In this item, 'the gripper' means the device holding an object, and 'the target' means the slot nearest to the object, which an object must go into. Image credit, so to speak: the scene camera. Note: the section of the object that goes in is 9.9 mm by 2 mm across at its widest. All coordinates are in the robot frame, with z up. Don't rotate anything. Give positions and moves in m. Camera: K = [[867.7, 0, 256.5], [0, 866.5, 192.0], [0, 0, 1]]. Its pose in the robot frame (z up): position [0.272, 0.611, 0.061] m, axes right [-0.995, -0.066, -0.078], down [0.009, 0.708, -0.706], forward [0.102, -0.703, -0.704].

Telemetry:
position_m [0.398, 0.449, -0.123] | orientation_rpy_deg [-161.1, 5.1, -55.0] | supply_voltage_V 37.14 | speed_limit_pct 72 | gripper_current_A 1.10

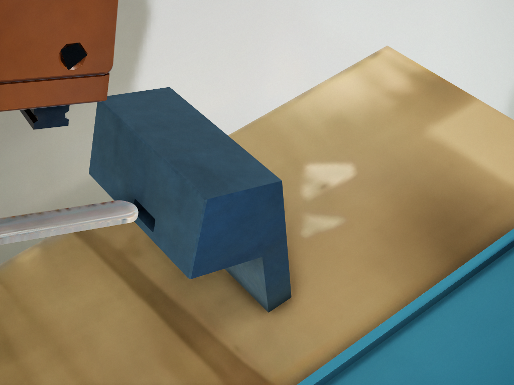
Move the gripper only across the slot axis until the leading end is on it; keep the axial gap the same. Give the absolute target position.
[0.396, 0.452, -0.123]
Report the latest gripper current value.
1.10 A
